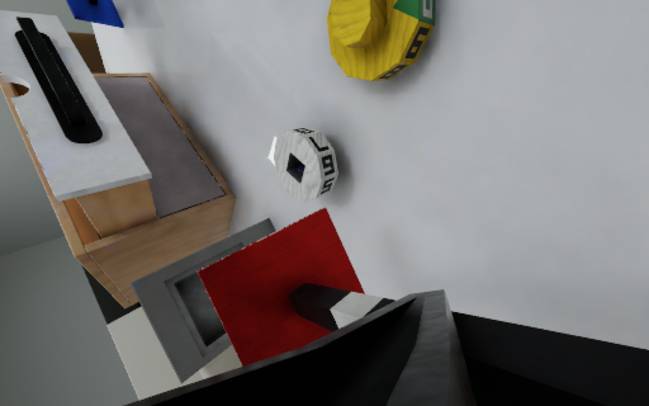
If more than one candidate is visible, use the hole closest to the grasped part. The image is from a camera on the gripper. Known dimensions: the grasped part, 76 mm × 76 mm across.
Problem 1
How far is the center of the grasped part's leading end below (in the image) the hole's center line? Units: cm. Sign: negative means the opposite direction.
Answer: -0.15

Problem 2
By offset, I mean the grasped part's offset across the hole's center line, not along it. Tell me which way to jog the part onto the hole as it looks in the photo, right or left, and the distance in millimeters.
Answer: Right, 6.5 millimeters

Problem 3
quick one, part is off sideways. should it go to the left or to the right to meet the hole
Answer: to the right

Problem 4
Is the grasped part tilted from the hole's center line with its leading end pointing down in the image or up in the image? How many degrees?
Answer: up, 6 degrees

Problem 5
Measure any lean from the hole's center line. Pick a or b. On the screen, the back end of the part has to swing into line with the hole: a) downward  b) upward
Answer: b

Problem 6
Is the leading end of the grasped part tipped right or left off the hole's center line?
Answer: right

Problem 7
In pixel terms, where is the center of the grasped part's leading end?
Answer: [295, 296]

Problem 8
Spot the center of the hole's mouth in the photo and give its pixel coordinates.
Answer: [224, 294]

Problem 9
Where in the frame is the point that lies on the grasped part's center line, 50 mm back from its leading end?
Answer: [347, 313]

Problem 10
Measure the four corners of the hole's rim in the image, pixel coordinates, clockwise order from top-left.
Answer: [173, 283], [239, 249], [266, 303], [206, 347]

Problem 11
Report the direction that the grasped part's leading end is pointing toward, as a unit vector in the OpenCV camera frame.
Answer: [-0.50, 0.19, 0.84]

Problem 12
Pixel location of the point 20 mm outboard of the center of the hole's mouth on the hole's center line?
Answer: [228, 294]

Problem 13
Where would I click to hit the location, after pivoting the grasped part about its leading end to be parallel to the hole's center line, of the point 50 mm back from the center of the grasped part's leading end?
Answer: [354, 298]

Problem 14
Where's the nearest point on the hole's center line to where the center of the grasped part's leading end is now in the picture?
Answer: [305, 298]

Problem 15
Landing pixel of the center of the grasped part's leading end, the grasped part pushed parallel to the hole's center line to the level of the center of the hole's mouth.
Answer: [218, 292]
